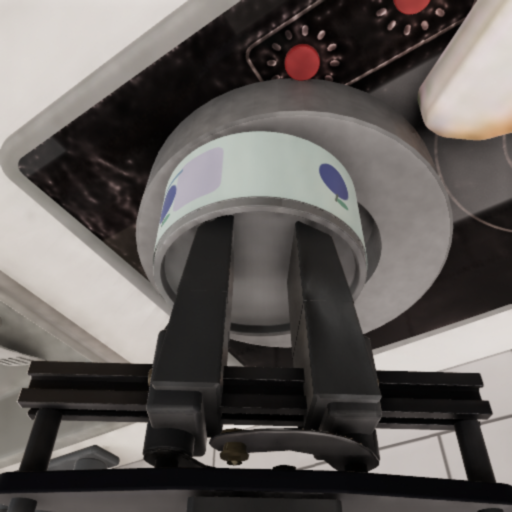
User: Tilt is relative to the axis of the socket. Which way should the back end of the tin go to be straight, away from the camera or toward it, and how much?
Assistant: Toward the camera, 7 degrees.
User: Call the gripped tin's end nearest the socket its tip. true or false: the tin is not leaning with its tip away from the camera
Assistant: true
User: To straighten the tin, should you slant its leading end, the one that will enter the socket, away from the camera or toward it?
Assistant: away
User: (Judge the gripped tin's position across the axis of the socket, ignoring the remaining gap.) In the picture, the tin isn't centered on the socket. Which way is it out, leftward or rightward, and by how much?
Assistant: Leftward, 11.1 mm
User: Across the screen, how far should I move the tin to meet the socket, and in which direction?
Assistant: 11.1 mm to the right
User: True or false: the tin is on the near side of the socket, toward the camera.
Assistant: True
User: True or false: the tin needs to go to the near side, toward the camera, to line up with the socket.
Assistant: False
